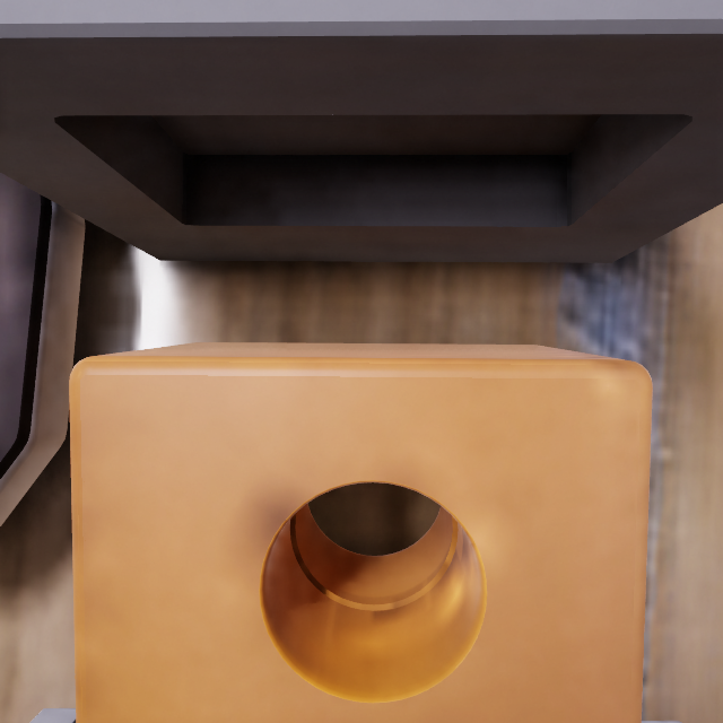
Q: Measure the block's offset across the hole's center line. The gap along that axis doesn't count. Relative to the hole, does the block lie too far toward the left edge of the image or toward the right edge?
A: It lies too far toward the left edge.
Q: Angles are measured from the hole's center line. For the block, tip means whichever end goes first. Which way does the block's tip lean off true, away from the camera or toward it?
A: Toward
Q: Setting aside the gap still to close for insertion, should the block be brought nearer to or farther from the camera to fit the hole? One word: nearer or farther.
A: nearer
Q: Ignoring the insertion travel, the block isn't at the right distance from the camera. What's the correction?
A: Bring it closer to the camera.
